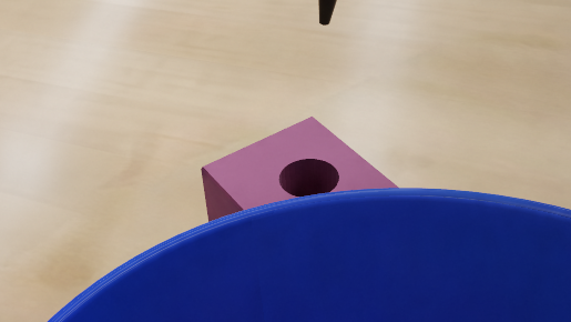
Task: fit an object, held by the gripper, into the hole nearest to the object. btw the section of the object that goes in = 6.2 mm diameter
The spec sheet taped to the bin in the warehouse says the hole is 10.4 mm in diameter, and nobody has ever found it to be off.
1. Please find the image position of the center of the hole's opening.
(308, 177)
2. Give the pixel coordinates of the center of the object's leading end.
(324, 22)
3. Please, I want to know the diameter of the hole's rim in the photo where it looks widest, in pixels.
60 px
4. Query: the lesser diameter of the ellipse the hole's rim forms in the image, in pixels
39 px
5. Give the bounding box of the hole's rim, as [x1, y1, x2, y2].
[279, 158, 339, 197]
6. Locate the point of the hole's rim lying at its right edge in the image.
(339, 176)
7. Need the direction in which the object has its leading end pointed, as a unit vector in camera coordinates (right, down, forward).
[0.04, 0.66, 0.75]
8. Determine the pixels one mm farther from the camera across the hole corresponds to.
3.8
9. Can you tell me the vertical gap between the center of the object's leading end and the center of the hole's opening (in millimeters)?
31.0 mm
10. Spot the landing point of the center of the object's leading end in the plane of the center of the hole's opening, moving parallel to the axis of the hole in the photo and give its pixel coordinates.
(326, 177)
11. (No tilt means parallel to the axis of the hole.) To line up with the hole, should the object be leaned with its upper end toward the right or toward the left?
Its upper end should be leaned toward the left.
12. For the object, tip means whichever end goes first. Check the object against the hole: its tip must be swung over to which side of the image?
Right
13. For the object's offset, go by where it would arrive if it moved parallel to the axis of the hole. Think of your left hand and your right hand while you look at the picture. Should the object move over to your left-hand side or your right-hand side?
It should move over to the left-hand side.
